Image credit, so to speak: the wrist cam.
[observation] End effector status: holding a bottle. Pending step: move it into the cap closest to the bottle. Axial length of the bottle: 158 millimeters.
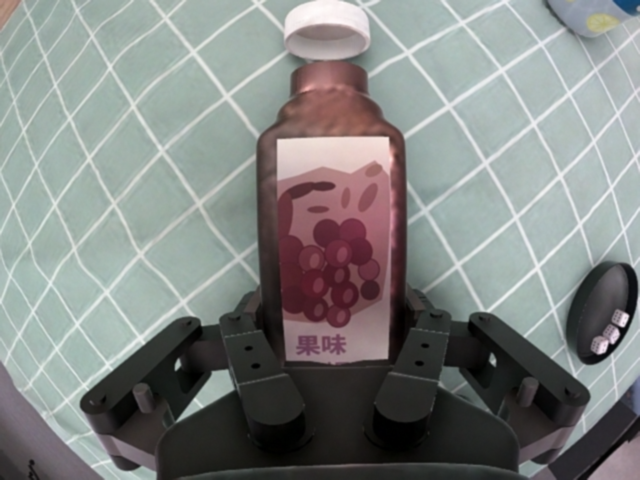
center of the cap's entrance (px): (327, 44)
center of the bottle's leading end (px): (328, 78)
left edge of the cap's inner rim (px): (288, 45)
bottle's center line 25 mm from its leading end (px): (330, 128)
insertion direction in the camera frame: [-0.02, -0.99, -0.16]
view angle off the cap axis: 63 degrees
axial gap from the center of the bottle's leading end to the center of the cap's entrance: 18.5 mm
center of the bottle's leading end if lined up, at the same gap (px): (328, 78)
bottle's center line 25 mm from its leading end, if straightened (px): (330, 129)
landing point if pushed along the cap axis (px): (328, 44)
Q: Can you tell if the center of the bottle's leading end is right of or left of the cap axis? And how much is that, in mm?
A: 0.3 mm right
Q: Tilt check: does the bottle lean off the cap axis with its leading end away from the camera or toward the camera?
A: away
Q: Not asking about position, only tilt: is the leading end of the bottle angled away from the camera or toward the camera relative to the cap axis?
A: away
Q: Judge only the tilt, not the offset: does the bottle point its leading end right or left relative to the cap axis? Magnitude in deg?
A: 1 degree left
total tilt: 5 degrees
